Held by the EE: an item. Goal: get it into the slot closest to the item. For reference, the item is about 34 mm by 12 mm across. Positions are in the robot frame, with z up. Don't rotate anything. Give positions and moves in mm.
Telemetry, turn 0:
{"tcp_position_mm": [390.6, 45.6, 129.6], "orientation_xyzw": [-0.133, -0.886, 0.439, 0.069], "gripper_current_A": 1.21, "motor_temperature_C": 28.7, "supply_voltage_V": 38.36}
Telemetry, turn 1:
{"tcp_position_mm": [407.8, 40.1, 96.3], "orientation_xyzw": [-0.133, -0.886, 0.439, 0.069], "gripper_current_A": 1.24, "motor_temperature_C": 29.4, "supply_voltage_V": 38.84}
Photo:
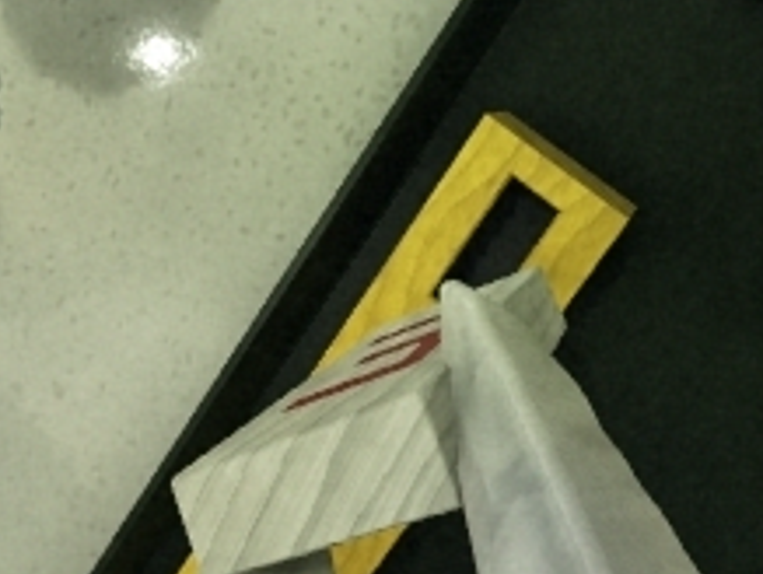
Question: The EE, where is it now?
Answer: [407.8, 40.1, 96.3]
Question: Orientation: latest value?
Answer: [-0.133, -0.886, 0.439, 0.069]
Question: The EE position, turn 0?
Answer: [390.6, 45.6, 129.6]
